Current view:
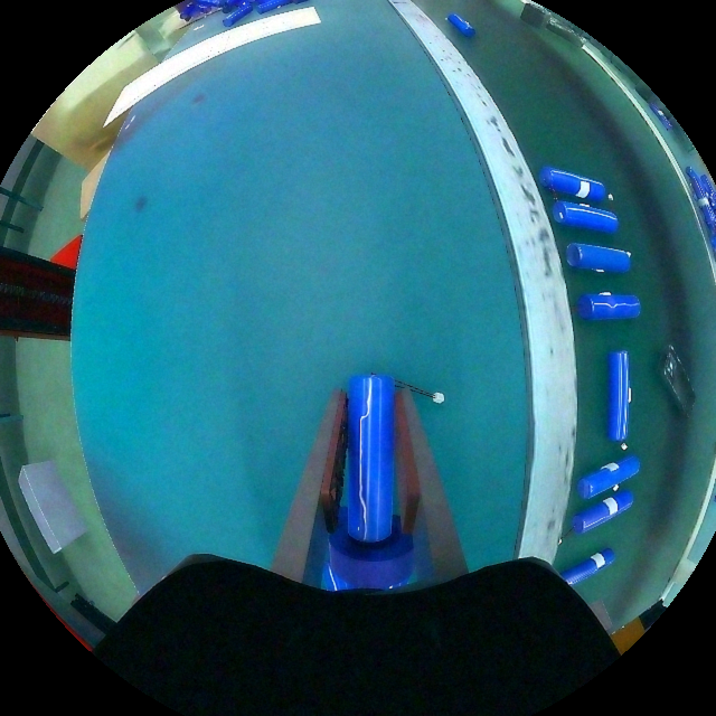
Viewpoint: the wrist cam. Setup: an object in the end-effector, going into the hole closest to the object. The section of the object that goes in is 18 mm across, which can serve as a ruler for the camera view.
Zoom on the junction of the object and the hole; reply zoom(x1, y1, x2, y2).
zoom(270, 400, 470, 600)
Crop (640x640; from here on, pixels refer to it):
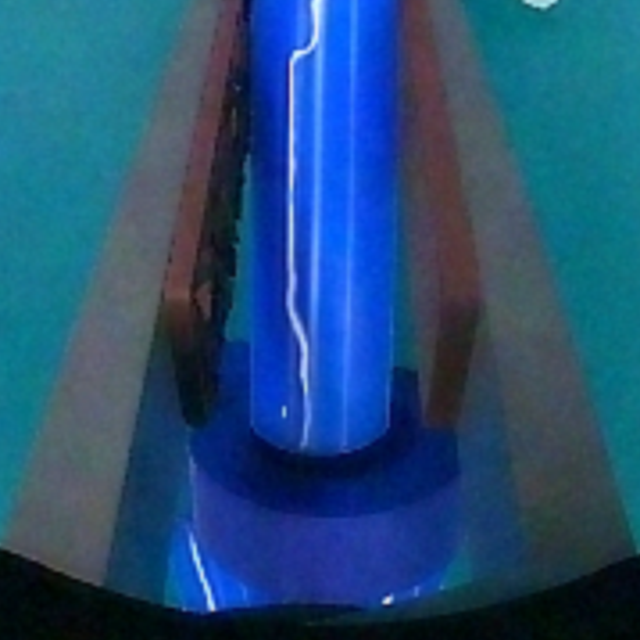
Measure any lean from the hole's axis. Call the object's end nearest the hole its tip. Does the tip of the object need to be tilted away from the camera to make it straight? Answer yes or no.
yes
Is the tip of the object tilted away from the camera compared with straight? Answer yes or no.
no
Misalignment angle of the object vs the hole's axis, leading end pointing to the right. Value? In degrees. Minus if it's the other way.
-1.1
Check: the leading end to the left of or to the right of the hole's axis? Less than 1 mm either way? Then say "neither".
left
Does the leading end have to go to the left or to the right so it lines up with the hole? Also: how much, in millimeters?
right, 2 mm
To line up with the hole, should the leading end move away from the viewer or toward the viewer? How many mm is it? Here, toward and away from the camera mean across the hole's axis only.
away, 3 mm
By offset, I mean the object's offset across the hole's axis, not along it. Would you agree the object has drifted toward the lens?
Yes
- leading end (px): (319, 427)
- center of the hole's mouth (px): (334, 428)
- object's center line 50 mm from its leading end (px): (326, 60)
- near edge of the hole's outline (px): (334, 479)
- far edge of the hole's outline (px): (333, 385)
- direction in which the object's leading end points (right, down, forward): [-0.01, 0.99, -0.16]
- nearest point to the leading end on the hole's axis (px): (334, 414)
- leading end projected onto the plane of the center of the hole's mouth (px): (319, 442)
